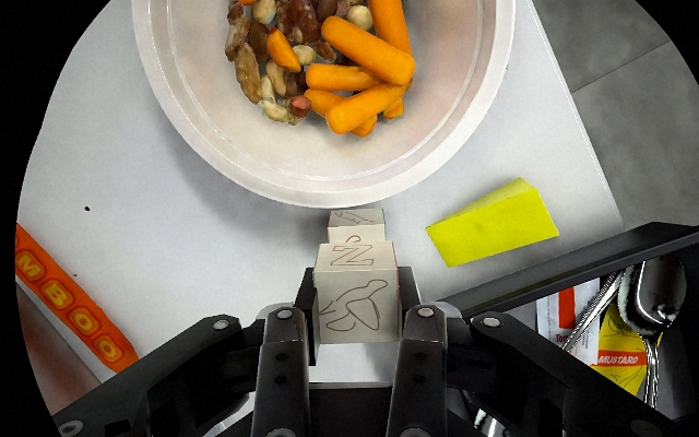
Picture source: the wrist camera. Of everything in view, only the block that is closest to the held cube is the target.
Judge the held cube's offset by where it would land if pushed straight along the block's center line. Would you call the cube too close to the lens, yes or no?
Yes
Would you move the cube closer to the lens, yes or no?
No
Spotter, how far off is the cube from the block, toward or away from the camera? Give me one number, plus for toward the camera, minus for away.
+9 mm
